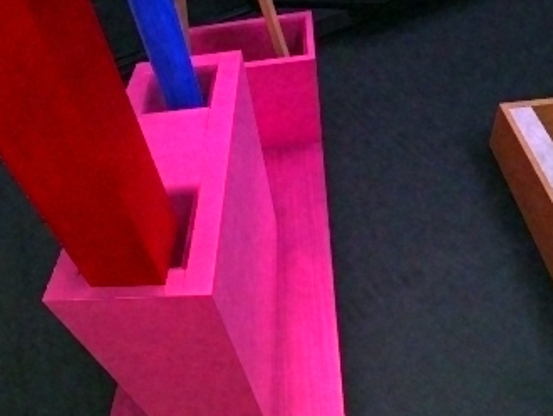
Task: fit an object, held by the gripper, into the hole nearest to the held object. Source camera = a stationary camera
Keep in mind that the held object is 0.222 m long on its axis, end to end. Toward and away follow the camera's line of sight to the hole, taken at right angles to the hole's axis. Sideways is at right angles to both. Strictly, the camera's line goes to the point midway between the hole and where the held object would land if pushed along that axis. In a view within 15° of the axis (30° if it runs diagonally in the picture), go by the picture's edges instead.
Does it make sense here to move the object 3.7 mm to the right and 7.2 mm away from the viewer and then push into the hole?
Yes. It's already straight, so go ahead.
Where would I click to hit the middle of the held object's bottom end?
(136, 254)
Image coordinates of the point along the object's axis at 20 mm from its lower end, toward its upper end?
(99, 183)
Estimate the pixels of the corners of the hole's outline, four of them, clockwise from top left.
(107, 191), (198, 184), (184, 267), (78, 272)
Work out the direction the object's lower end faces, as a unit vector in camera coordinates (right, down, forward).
[0.17, 0.71, 0.68]
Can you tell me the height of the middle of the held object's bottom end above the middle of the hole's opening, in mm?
1.0
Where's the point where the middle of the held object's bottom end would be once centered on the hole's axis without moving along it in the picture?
(140, 222)
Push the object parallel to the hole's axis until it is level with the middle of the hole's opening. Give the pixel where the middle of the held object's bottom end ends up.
(138, 257)
